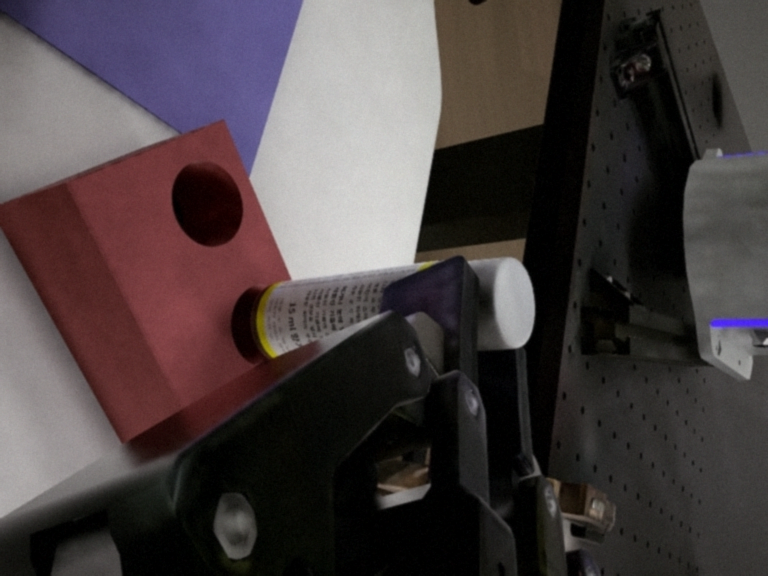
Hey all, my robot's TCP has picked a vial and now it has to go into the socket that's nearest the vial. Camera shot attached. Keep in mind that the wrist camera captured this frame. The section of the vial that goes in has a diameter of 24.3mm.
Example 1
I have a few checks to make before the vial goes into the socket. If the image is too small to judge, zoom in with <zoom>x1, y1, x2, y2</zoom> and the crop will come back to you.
<zoom>90, 100, 540, 550</zoom>
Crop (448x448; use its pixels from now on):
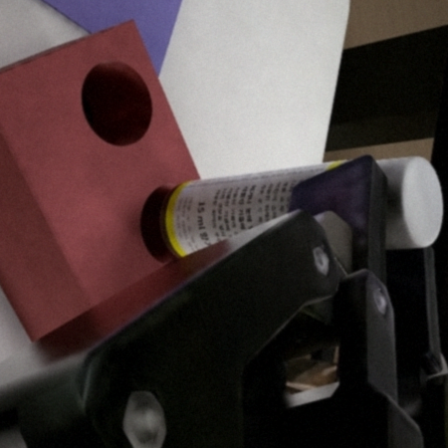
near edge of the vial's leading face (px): (157, 223)
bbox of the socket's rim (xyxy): [140, 183, 201, 264]
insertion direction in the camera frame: [-0.79, 0.08, 0.61]
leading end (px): (187, 221)
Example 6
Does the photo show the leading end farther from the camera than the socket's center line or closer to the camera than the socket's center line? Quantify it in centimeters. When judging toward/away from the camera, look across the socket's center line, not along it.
closer, 0.49 cm
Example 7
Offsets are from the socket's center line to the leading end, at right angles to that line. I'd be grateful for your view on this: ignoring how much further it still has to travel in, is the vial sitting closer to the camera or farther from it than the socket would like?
closer
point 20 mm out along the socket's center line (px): (218, 221)
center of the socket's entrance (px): (172, 224)
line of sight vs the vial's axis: 44°
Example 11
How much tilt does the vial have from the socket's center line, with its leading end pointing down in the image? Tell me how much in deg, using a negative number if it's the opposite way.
0
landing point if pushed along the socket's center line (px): (160, 223)
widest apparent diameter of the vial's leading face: 79 px
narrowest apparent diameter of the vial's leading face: 57 px
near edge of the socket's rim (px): (140, 226)
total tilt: 1°
